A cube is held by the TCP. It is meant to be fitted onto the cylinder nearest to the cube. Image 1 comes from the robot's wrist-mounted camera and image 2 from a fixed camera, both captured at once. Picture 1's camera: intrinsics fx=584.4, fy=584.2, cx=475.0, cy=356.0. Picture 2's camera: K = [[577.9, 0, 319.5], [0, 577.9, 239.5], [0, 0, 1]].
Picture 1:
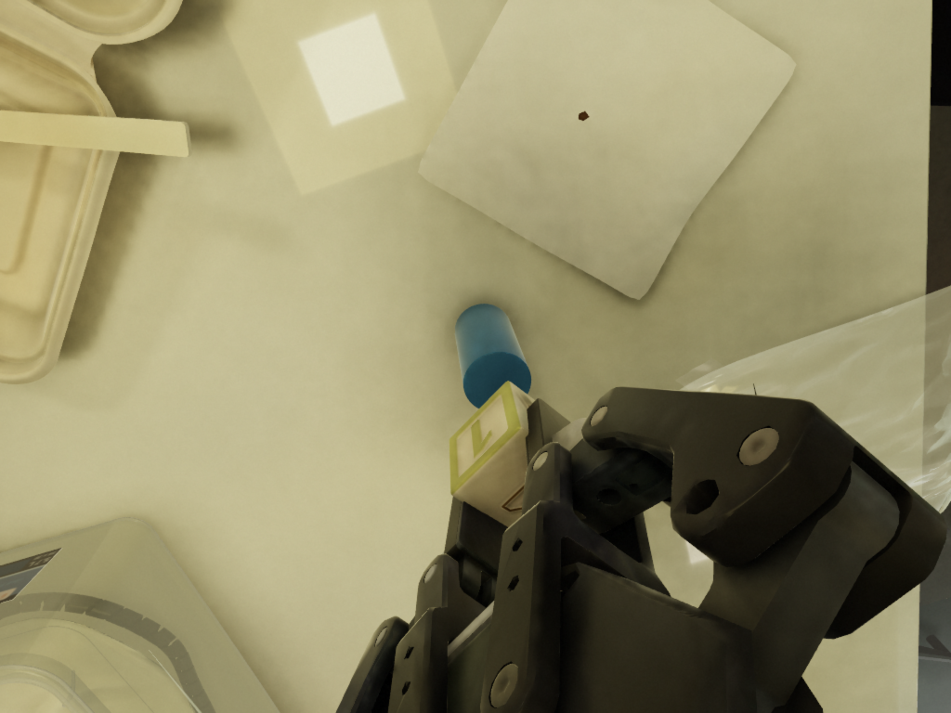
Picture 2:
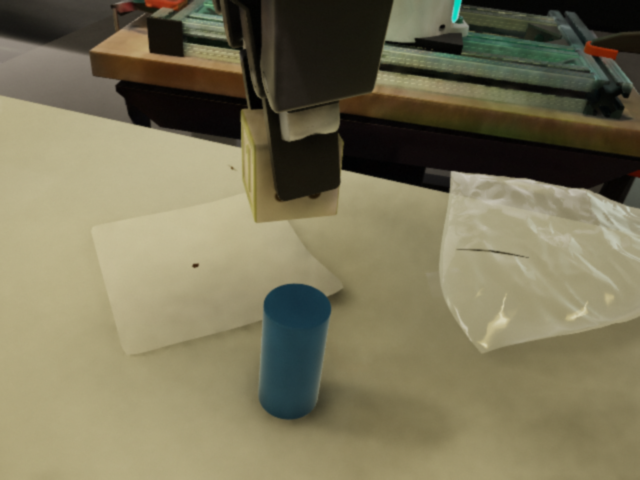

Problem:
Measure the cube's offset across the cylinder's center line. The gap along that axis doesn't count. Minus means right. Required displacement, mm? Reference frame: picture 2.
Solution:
-7.6 mm
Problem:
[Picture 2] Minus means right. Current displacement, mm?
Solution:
7.6 mm
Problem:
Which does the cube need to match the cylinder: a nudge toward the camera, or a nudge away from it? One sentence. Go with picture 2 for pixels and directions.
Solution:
It needs a nudge toward the camera.
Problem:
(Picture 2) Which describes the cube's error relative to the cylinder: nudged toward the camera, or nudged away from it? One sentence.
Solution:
It's nudged away from the camera.
